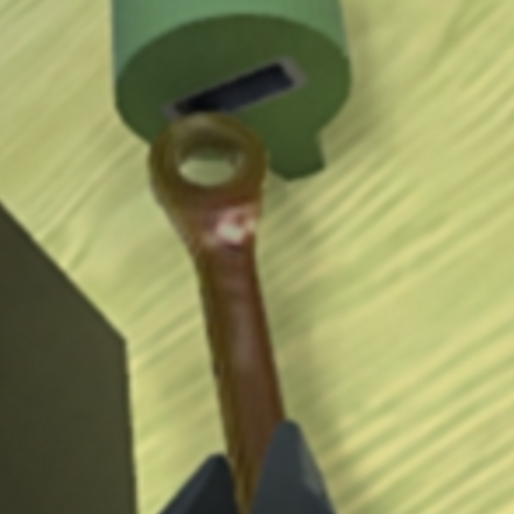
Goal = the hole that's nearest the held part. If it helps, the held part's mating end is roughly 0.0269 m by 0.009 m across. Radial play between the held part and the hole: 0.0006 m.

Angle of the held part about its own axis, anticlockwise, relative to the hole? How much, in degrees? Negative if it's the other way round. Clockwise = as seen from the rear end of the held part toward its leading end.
-31

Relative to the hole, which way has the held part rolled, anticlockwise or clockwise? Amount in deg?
31 degrees clockwise

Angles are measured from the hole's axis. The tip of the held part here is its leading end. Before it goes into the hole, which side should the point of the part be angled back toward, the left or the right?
It should be angled back toward the right.

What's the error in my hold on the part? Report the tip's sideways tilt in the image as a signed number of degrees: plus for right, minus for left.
-5°

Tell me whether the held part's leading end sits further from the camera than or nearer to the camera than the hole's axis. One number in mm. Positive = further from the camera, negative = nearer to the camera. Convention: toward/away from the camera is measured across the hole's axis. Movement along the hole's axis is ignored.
1
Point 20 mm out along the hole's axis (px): x=240, y=166
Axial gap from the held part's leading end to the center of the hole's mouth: 7 mm
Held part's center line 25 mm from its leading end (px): x=215, y=211
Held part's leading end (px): x=199, y=123
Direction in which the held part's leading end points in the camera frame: [-0.15, -0.86, 0.49]
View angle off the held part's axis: 51 degrees
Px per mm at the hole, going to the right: 4.3

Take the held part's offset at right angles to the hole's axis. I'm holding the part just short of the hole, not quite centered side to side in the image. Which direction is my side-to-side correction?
Rightward.

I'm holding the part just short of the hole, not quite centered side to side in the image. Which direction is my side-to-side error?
Leftward.

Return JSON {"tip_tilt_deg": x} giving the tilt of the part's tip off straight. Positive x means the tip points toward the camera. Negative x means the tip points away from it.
{"tip_tilt_deg": -3}

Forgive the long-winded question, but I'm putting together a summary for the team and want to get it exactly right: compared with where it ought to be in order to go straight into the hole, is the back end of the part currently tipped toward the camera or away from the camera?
Toward
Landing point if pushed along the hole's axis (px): x=197, y=99

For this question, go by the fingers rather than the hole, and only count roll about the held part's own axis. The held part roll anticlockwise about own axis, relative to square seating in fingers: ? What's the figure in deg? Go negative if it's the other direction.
-23
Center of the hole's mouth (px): x=233, y=95
